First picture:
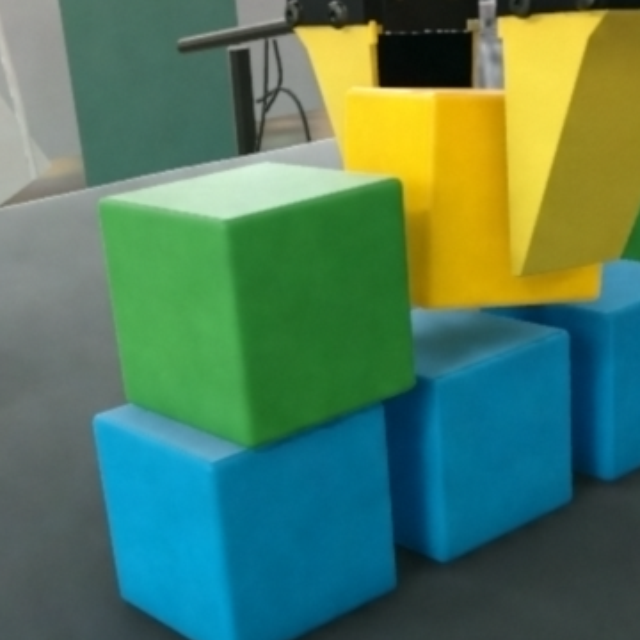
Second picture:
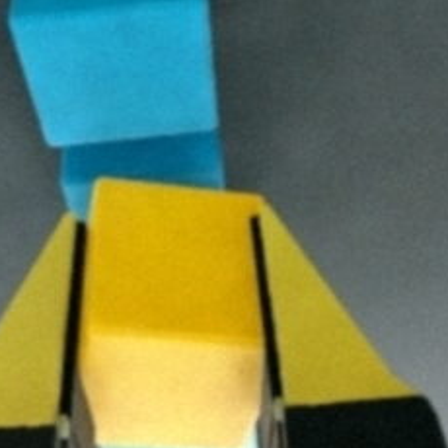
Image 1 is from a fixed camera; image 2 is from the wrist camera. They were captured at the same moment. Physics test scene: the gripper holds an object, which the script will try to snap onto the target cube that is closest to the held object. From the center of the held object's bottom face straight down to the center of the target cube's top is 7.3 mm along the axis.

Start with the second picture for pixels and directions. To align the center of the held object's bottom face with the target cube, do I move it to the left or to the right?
left
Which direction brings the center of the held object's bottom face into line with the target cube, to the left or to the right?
left
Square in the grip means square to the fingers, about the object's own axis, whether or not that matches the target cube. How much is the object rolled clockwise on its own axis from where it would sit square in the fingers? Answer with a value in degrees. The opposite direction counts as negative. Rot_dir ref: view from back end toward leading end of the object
16
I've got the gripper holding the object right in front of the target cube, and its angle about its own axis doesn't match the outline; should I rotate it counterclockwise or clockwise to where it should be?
Rotate it 17° counterclockwise.
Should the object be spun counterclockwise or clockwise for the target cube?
Counterclockwise
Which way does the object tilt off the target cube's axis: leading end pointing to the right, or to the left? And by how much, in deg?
right, 1 deg
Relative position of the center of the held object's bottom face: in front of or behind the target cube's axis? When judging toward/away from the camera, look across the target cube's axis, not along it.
in front
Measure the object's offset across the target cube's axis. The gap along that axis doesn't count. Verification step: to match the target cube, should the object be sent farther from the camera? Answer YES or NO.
YES
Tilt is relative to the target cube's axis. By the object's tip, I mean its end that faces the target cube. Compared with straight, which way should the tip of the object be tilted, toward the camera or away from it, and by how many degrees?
Toward the camera, 8°
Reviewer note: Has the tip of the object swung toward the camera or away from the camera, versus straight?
The tip has swung 8° away from the camera.
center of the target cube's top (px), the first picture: (436, 336)
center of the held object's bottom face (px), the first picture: (465, 289)
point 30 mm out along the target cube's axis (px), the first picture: (425, 144)
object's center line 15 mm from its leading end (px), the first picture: (470, 191)
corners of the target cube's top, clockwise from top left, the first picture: (302, 344), (437, 300), (573, 329), (434, 381)
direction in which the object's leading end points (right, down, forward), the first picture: [-0.02, 0.96, 0.29]
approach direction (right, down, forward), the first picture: [0.09, 0.93, 0.37]
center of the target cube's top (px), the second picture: (150, 221)
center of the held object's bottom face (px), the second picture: (165, 241)
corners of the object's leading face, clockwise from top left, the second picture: (96, 174), (264, 193), (225, 299), (74, 286)
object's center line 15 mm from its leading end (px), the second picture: (168, 312)
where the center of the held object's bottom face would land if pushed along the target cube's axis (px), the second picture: (164, 208)
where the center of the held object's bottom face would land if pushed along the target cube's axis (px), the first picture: (467, 334)
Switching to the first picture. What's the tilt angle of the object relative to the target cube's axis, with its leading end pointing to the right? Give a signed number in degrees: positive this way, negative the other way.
-6
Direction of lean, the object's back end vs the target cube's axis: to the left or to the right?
right
